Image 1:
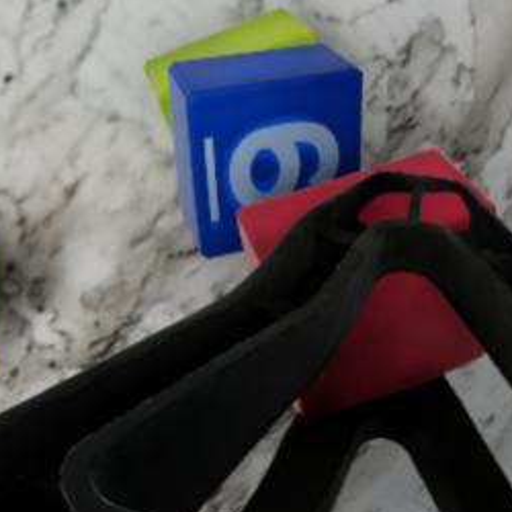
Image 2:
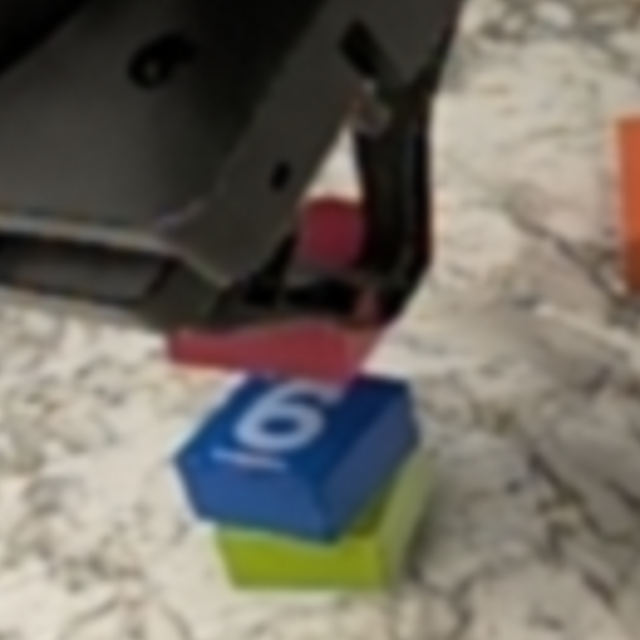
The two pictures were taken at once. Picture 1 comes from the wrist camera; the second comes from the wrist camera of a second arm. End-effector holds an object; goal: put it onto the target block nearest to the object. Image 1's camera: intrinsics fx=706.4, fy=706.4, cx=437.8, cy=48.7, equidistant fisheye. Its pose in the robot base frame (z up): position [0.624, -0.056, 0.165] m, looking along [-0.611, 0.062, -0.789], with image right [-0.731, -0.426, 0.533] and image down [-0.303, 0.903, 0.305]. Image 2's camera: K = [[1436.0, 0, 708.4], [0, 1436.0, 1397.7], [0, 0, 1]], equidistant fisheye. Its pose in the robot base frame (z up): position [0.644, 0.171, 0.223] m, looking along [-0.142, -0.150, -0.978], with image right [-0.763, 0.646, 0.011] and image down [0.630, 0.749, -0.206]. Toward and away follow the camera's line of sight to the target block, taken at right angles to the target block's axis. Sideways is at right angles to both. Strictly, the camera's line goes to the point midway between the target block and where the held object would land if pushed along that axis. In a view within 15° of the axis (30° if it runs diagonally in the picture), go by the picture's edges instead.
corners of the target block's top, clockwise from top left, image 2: x=265, y=353, x=413, y=377, x=316, y=486, x=166, y=458
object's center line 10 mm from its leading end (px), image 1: x=378, y=303
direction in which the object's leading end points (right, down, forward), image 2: [-0.08, 0.14, 0.99]
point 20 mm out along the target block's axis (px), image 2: x=263, y=324
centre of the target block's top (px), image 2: x=289, y=415
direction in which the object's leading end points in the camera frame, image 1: [-0.50, -0.39, 0.77]
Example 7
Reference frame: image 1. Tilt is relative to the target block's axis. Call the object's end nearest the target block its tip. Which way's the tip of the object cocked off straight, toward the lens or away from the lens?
Toward
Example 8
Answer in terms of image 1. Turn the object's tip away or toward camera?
away
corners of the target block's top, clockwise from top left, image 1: x=185, y=94, x=366, y=67, x=362, y=225, x=202, y=263
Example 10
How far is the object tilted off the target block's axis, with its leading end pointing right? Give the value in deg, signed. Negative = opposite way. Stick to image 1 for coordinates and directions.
4.1
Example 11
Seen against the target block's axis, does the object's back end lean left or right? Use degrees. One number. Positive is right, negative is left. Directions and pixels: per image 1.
-4.1
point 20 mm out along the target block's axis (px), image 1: x=333, y=230
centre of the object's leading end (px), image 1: x=348, y=258
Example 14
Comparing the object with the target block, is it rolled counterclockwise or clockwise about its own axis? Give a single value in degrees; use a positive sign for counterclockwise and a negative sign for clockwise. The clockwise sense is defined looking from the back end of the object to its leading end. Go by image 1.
7.2
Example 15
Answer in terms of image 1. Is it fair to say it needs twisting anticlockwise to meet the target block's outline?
No
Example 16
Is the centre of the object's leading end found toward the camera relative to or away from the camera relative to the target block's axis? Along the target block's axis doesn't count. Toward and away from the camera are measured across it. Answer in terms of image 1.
away
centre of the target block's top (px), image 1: x=281, y=167
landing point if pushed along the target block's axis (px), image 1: x=295, y=193
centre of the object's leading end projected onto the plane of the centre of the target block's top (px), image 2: x=322, y=412
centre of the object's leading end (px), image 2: x=298, y=319
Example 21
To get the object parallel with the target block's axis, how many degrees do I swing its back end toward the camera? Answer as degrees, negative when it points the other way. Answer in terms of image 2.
-4.7
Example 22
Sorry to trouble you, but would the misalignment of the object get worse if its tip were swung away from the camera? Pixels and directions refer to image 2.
Yes
